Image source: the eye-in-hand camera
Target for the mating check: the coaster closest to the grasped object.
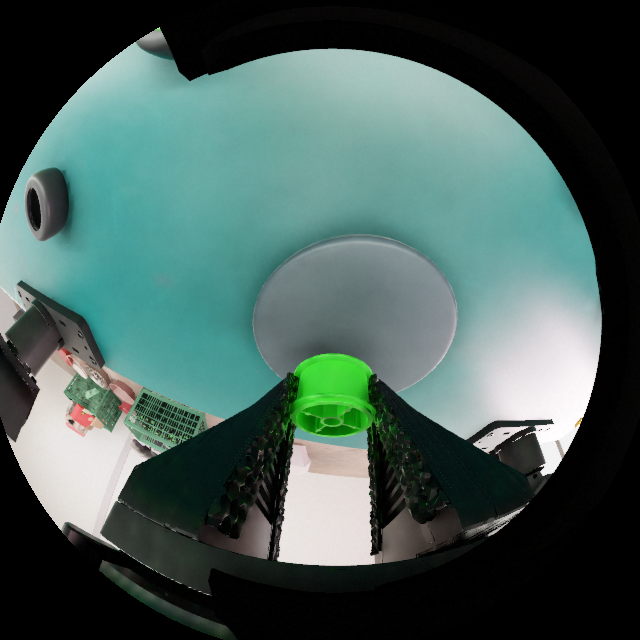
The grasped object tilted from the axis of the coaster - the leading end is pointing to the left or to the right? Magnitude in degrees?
0 deg
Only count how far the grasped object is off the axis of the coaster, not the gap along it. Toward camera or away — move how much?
3.2 mm toward the camera.
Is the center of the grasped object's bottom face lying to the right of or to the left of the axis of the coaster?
Left
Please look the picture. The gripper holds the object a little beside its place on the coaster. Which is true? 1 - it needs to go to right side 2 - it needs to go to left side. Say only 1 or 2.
1
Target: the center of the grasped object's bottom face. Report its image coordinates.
[333, 377]
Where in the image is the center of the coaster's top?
[357, 346]
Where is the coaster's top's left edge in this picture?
[276, 348]
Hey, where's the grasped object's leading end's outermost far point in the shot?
[335, 398]
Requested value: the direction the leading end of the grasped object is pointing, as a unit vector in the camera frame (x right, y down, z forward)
[0.07, -0.62, 0.78]
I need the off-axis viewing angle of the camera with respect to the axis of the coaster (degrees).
44 deg
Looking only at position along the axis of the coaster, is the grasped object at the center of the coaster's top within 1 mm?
No
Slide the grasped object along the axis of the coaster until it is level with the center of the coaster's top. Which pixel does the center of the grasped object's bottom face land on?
[334, 352]
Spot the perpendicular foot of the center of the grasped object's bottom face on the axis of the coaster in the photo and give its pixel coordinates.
[359, 372]
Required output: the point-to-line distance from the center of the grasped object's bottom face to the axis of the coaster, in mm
11.9 mm
